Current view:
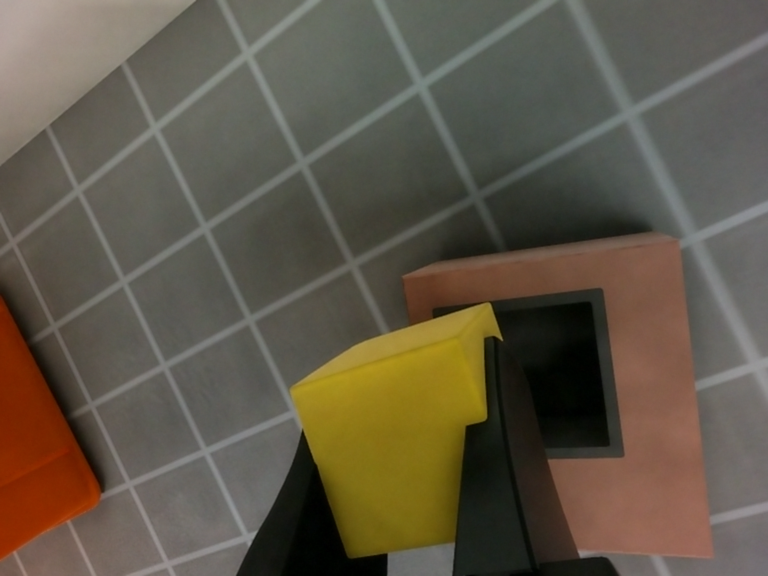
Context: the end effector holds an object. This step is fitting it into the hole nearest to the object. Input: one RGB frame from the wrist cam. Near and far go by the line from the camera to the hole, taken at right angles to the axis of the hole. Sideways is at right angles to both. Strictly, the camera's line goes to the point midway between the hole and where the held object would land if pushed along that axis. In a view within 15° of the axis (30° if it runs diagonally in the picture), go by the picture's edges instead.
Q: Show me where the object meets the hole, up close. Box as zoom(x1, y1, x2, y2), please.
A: zoom(320, 146, 750, 576)
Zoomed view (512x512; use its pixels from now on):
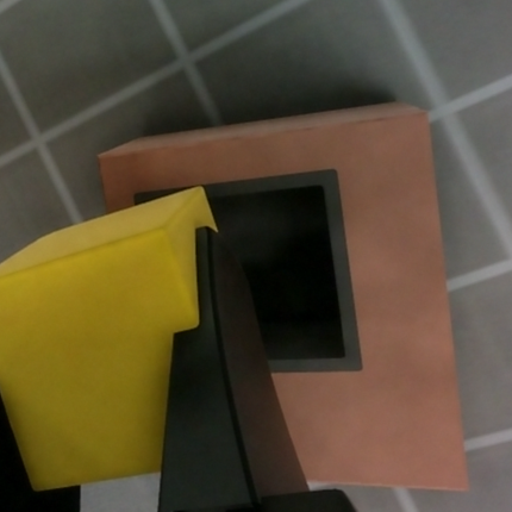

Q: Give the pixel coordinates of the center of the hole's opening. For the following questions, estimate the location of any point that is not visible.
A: x=242, y=278

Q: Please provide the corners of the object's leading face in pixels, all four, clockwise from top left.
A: x=44, y=232, x=202, y=184, x=262, y=359, x=99, y=389

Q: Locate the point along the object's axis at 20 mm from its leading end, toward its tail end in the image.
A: x=119, y=331

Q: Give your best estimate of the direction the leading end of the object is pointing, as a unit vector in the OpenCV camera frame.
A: [0.35, -0.15, 0.93]

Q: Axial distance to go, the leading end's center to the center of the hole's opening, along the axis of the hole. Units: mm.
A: 11.7 mm

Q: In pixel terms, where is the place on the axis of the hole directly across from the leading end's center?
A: x=236, y=298

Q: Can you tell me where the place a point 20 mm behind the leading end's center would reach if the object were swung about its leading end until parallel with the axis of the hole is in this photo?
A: x=120, y=332

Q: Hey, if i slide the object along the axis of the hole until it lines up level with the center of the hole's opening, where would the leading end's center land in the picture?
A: x=160, y=274

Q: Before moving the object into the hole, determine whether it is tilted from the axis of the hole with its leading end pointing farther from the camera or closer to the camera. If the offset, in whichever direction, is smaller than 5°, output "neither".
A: neither

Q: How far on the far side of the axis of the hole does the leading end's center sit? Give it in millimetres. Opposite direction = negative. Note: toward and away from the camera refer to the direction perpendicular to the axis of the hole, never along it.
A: 7.8

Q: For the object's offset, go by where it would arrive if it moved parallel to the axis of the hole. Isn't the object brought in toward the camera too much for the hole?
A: No

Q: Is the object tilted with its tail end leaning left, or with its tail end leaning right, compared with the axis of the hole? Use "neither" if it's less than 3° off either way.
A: neither

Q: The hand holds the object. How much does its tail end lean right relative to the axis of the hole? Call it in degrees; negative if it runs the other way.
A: -1

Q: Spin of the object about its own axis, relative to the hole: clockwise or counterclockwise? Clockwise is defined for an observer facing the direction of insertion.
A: Counterclockwise
